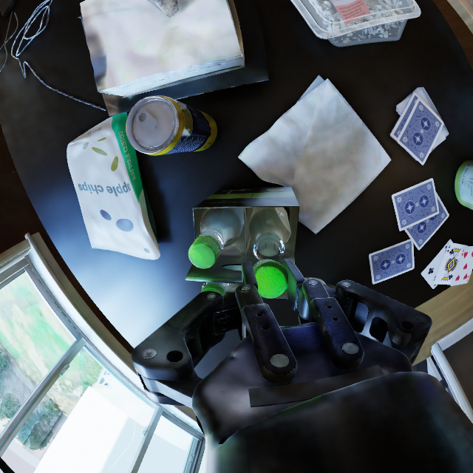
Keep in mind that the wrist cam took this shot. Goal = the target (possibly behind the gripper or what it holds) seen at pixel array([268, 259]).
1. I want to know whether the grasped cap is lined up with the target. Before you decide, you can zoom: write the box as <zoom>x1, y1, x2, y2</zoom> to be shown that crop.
<zoom>220, 220, 320, 320</zoom>
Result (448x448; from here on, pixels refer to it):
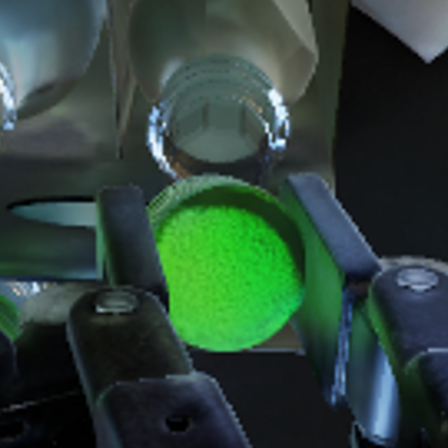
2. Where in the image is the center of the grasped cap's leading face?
(209, 253)
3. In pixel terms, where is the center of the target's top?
(215, 175)
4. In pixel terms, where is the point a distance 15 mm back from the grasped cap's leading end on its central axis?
(226, 267)
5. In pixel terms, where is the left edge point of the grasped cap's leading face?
(130, 250)
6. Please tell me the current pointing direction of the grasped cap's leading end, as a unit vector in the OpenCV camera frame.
[-0.05, 0.03, 1.00]
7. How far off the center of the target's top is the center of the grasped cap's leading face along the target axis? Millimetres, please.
26.9 mm
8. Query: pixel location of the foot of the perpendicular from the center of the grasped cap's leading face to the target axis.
(211, 250)
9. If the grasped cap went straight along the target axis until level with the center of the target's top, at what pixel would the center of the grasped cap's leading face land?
(213, 178)
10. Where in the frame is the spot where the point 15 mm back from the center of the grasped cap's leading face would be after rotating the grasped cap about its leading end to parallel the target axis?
(205, 304)
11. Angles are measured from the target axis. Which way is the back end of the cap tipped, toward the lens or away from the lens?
Toward the lens
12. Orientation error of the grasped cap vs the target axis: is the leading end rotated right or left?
Left
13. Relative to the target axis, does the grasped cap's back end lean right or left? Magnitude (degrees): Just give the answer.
Right, 11 degrees
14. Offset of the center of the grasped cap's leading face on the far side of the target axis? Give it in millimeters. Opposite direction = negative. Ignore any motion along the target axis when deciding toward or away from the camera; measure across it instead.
0.5
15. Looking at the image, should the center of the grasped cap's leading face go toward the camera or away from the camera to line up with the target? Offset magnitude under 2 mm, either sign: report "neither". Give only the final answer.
neither
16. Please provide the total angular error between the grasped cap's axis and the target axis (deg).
26 degrees
